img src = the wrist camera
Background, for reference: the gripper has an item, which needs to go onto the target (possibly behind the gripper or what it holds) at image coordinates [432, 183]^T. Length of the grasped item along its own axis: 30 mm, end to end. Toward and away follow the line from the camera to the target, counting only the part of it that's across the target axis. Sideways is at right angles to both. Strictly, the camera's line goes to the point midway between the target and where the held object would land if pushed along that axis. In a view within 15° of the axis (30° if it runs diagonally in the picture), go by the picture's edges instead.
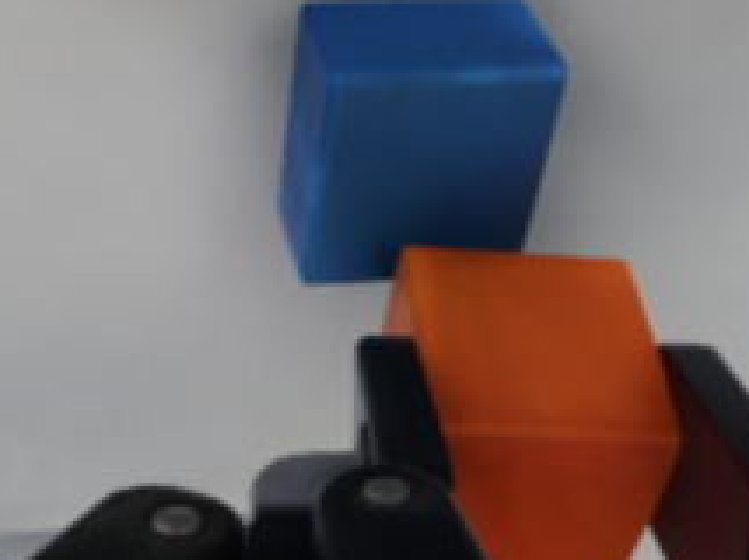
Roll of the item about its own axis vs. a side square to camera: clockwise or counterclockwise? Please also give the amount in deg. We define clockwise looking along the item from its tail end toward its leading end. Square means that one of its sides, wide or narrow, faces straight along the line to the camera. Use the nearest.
Clockwise, 21 degrees
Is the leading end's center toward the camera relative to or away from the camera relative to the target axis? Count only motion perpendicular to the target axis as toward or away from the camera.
Away
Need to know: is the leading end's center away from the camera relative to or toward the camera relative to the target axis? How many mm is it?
Away, 24.0 mm
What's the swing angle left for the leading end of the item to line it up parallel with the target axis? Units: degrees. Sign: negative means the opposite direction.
10
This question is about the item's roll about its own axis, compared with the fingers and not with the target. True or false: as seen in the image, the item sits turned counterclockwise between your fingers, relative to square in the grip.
False
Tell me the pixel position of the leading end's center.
[489, 331]
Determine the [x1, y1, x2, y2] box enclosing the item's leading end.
[361, 241, 629, 412]
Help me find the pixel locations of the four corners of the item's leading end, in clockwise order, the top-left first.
[400, 241], [629, 256], [568, 412], [361, 400]
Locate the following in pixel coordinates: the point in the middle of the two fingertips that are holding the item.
[527, 411]
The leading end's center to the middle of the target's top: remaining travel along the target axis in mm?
4.3 mm
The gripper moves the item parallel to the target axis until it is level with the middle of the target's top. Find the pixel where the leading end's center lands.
[479, 310]
